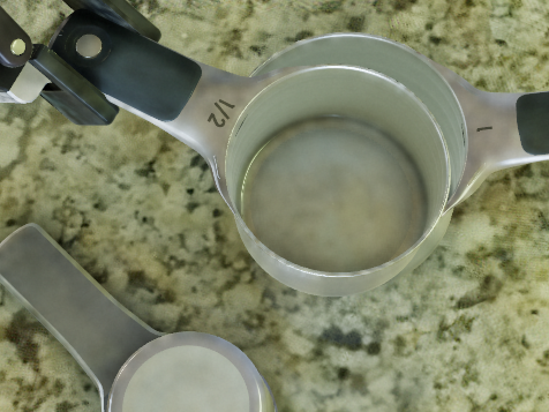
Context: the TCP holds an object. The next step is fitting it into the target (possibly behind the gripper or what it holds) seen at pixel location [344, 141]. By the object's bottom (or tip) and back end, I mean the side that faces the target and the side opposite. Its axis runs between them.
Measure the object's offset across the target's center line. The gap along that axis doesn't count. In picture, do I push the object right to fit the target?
Yes

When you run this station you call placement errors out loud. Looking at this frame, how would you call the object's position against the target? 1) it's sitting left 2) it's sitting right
1

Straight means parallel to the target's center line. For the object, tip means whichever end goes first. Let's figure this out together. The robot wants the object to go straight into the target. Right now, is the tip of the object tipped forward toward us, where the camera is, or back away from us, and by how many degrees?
Back away from us, 4 degrees.

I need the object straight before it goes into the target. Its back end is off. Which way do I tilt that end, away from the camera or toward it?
Away from the camera.

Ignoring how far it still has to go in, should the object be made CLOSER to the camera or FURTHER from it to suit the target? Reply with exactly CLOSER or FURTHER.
FURTHER

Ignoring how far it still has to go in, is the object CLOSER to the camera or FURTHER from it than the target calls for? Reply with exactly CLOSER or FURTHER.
CLOSER

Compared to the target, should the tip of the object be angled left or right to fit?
Right.

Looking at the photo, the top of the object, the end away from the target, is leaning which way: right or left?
right

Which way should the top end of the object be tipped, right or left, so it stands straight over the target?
It should be tipped left.
